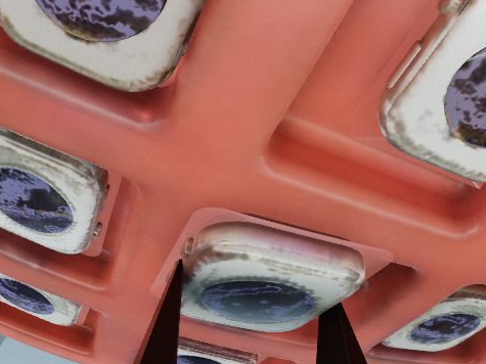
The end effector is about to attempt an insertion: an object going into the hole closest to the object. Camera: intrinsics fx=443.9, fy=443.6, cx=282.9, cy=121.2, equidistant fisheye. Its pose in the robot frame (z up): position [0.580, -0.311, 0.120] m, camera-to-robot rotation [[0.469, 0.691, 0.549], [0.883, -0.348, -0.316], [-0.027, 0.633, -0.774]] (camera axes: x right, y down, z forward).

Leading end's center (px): (259, 265)
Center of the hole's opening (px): (285, 298)
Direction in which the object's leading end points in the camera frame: [0.02, -0.71, 0.71]
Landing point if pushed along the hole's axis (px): (260, 257)
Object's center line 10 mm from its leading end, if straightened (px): (257, 302)
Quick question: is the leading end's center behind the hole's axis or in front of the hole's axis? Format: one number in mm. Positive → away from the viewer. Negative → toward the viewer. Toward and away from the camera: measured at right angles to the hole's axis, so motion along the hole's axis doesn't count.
-21.0
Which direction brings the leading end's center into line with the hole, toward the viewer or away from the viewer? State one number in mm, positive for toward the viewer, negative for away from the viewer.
-21.0
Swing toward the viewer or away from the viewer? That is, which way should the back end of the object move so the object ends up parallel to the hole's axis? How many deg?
Toward, 6 degrees
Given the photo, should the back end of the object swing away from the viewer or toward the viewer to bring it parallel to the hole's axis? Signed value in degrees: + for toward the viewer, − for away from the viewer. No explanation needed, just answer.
6
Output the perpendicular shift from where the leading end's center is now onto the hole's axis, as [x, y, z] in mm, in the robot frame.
[21.7, -4.6, 0.0]
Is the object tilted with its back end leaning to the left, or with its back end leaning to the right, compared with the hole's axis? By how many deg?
Right, 1 degree
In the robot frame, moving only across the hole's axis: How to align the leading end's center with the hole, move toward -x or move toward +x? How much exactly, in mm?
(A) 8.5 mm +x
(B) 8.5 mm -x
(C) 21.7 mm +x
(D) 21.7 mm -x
C
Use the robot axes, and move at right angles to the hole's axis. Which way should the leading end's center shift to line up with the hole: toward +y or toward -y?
-y
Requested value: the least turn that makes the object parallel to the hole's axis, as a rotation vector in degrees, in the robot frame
[-2, -5, 0]
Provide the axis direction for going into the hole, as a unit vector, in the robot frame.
[0.00, 0.00, -1.00]
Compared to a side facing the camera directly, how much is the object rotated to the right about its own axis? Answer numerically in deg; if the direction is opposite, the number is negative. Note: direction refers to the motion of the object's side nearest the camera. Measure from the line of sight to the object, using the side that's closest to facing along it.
21
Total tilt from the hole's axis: 6 degrees
